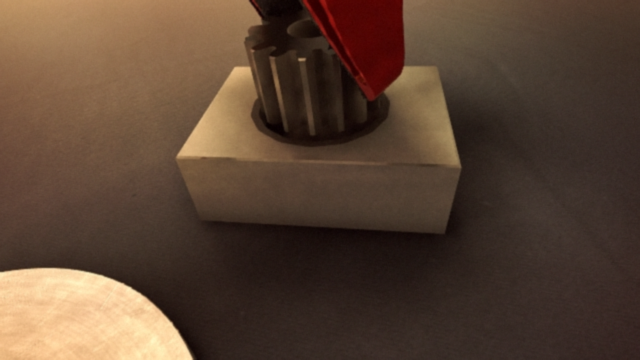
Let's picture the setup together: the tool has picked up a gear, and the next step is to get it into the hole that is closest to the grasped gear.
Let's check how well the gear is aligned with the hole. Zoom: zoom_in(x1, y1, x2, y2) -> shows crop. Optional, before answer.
zoom_in(190, 0, 400, 210)
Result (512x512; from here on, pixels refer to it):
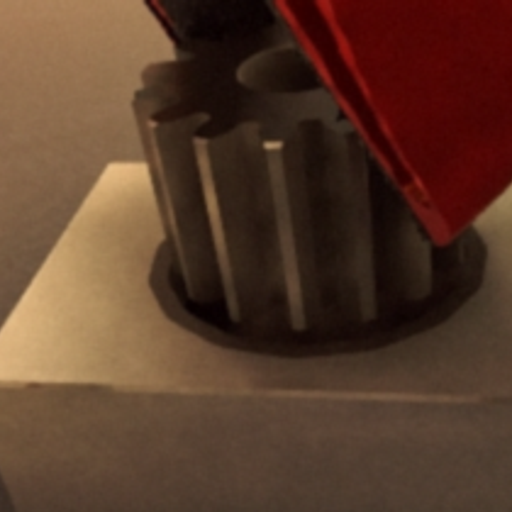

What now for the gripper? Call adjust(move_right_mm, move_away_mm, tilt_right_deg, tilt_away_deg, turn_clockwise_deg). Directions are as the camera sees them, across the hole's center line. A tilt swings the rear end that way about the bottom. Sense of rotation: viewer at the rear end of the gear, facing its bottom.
adjust(-0.6, 2.0, 3, 1, 0)

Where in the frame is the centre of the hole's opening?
(317, 255)

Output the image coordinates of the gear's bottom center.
(319, 242)

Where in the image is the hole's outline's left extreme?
(168, 266)

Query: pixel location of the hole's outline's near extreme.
(322, 344)

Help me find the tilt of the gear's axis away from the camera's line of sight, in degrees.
59

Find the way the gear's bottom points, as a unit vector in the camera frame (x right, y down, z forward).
[0.10, 0.72, 0.69]

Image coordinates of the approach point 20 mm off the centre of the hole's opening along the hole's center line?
(307, 124)

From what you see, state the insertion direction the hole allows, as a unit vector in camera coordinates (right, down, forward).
[0.06, 0.74, 0.67]

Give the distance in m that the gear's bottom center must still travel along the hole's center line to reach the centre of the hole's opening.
0.003 m

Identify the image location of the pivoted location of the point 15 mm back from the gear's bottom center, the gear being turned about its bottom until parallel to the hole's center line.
(313, 142)

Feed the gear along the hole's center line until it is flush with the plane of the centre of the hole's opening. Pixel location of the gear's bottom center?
(321, 262)

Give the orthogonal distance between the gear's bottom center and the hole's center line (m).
0.002
